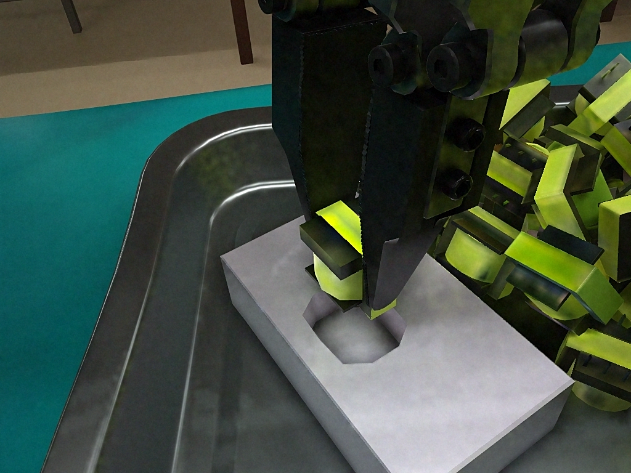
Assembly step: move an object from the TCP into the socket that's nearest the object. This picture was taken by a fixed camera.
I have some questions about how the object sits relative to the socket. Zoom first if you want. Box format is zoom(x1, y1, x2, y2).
zoom(210, 170, 440, 400)
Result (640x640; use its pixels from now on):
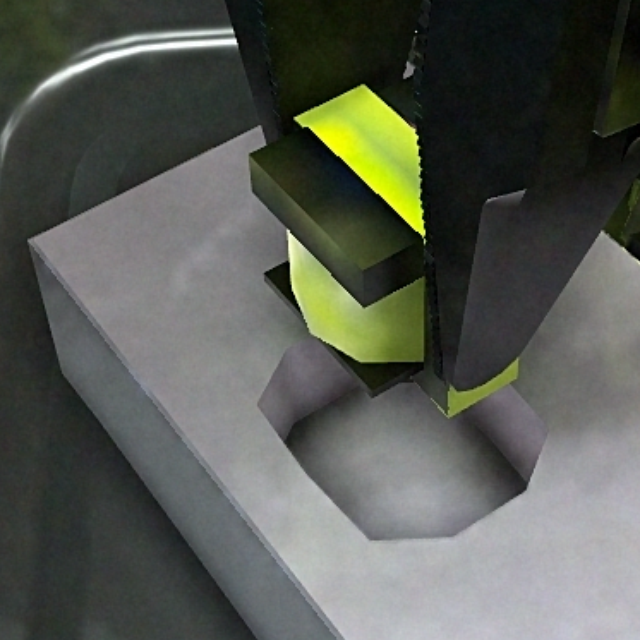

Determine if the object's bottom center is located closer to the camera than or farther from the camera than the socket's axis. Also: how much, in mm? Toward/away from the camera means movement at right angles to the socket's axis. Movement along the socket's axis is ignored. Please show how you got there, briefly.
Bottom at (400, 313), socket at (401, 416)
Gap along the axis ≈ 3.9 mm
Pushed straight in, it lands at (401, 340)
Its miss has a component of 75.8 px farther from the camera
Scale that way ≈ 8.63 px/mm
Offset = 75.8 / 8.63 = 8.8 mm
Answer: 8.8 mm farther

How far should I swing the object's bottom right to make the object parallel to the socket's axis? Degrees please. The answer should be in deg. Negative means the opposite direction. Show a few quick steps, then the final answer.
Bottom at (400, 313)
10 mm back along its center line: (400, 237)
If it were straight, that would be at (399, 239)
The difference has a component of 1.2 px right
At about 11.45 px/mm, that's 1.2 / 11.45 = 0.1 mm
Its tail end leans asin(0.1 / 10) = 1° that way, so its bottom points left
Answer: 1
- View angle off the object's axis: 42 degrees
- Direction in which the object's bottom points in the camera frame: [0.05, 0.72, 0.69]
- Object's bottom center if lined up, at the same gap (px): (400, 389)
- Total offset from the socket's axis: 8.8 mm
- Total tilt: 1 degree
